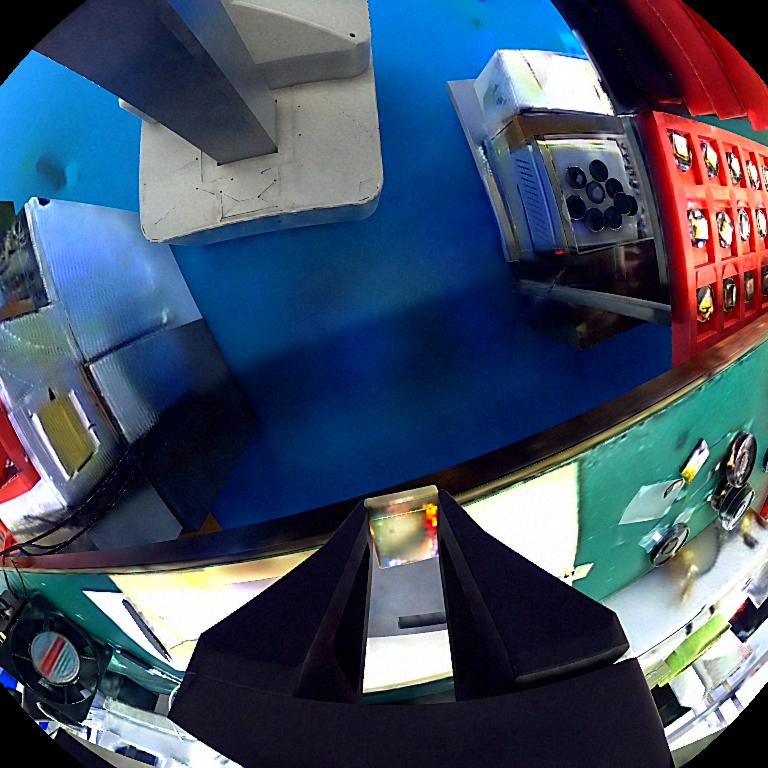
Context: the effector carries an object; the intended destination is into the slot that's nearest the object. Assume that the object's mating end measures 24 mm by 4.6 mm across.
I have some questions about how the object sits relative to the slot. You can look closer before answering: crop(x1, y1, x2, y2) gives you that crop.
crop(360, 450, 550, 640)
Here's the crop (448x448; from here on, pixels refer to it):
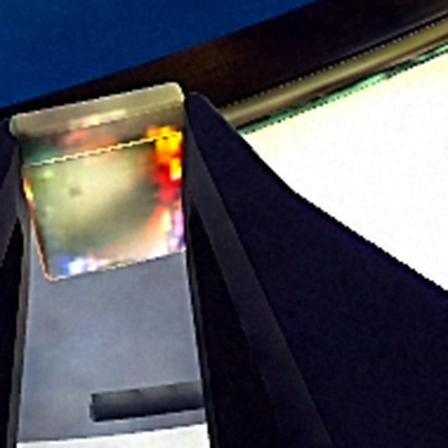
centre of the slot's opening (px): [165, 399]
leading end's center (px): [117, 257]
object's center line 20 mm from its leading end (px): [106, 174]
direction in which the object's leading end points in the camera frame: [0.13, 0.92, 0.36]
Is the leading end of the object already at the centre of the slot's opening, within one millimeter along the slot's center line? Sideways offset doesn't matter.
no
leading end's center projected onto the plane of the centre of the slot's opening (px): [128, 329]
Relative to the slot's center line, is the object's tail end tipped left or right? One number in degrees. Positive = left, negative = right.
0
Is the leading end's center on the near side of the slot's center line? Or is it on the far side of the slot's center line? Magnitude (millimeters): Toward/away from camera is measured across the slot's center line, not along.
16.0 mm to the far side
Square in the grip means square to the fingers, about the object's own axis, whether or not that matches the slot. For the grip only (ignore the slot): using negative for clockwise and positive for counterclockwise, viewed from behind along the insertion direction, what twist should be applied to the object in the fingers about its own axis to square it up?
-11°
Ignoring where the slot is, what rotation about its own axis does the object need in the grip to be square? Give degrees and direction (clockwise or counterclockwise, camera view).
11° clockwise
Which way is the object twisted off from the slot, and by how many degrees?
Counterclockwise, 8°
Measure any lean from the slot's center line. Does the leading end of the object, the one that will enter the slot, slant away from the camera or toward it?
away
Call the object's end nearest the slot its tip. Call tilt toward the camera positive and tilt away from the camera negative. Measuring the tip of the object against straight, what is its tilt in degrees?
-2°
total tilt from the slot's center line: 2°
